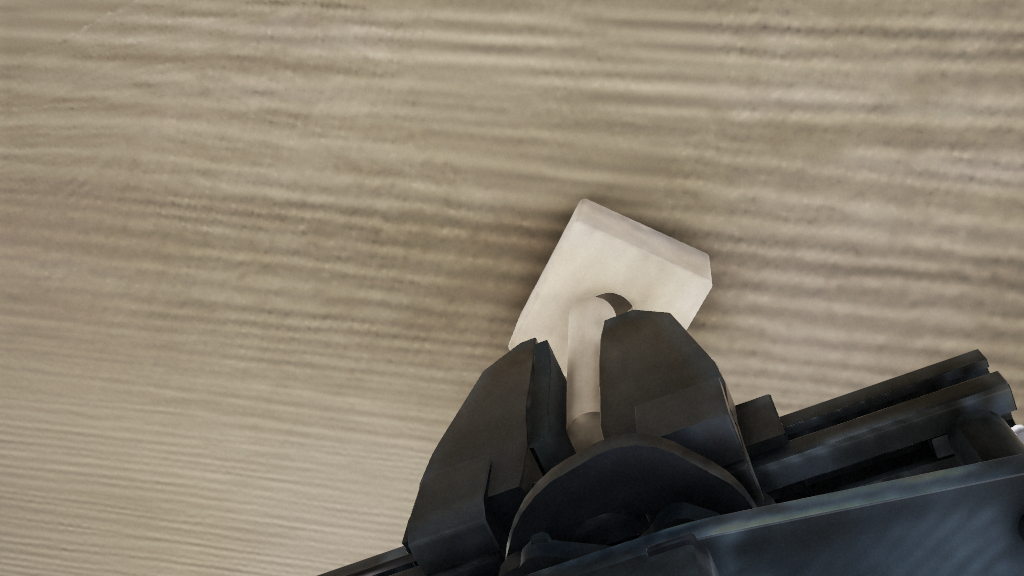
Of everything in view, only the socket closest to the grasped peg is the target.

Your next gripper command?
Swing the grasped peg's back end 5° left, pivoting on its leading end. Shift the grasped peg 3 mm right. Then guide it straight in.
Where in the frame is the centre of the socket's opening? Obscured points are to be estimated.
[609, 318]
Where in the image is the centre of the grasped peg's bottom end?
[592, 317]
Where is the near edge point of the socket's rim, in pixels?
[613, 294]
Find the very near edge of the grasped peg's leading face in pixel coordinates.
[596, 295]
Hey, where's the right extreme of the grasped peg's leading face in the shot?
[615, 320]
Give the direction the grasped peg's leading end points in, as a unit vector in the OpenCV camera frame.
[0.07, -0.36, 0.93]
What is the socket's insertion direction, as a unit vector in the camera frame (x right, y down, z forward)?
[0.15, -0.34, 0.93]
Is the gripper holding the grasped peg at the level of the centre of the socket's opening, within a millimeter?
Yes
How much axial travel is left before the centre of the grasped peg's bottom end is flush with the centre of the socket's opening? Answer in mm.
0 mm
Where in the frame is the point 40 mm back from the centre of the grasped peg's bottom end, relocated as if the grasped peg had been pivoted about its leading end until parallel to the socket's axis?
[572, 412]
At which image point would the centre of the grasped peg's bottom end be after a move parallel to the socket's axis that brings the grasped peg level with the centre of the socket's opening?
[592, 316]
